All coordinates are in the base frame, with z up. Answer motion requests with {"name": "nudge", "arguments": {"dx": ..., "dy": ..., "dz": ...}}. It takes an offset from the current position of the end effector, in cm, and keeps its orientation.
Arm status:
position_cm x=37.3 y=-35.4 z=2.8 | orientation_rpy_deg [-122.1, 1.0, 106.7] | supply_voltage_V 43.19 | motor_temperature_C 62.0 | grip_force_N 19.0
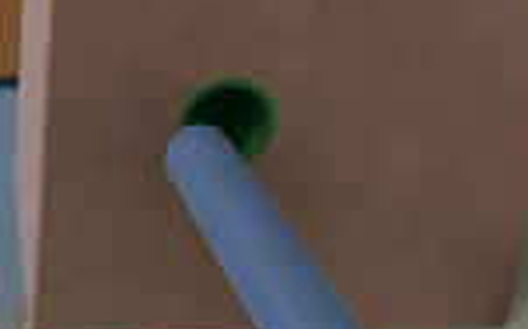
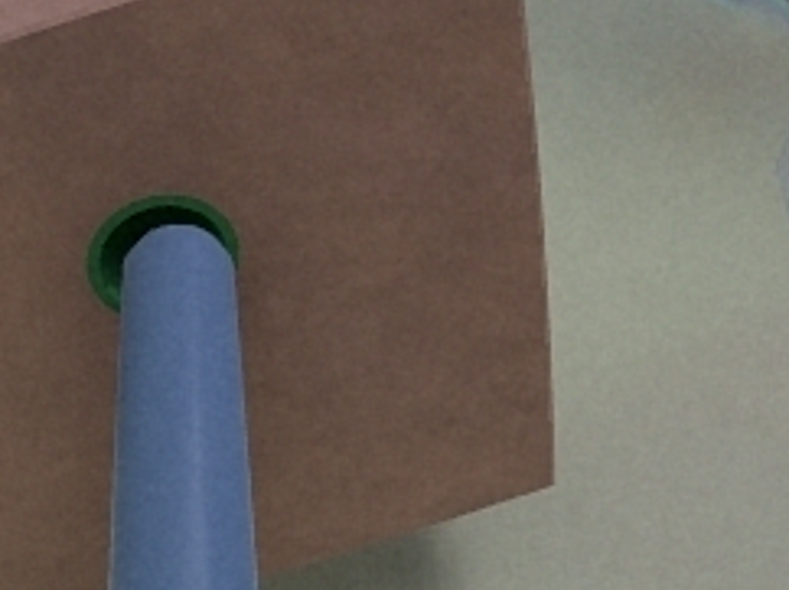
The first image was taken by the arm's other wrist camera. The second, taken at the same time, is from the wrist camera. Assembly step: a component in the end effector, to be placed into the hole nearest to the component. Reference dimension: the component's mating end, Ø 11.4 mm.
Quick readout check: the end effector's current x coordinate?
37.3 cm
